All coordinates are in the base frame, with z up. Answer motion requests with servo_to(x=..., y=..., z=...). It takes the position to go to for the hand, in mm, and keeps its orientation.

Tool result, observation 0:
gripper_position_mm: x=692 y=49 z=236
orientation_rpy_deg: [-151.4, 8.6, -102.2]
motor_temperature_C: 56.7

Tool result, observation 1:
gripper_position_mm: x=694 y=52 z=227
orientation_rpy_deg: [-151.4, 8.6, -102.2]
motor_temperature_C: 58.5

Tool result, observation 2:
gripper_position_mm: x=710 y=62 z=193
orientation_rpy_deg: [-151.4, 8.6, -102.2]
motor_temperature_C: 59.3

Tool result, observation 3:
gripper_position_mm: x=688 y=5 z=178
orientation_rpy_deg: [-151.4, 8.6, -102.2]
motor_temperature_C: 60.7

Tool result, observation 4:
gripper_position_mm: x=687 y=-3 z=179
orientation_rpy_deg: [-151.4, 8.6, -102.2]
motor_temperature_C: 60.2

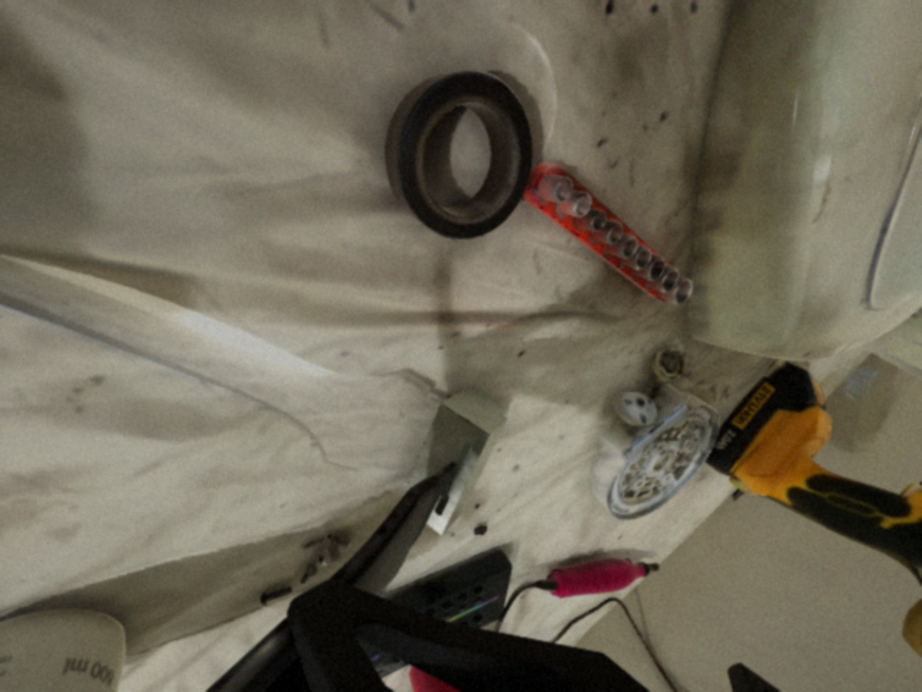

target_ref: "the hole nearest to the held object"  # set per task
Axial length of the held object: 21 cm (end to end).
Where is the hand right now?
x=687 y=-3 z=179

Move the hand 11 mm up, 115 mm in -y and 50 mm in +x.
servo_to(x=737, y=-118, z=190)

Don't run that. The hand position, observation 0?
x=692 y=49 z=236

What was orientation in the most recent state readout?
[-151.4, 8.6, -102.2]
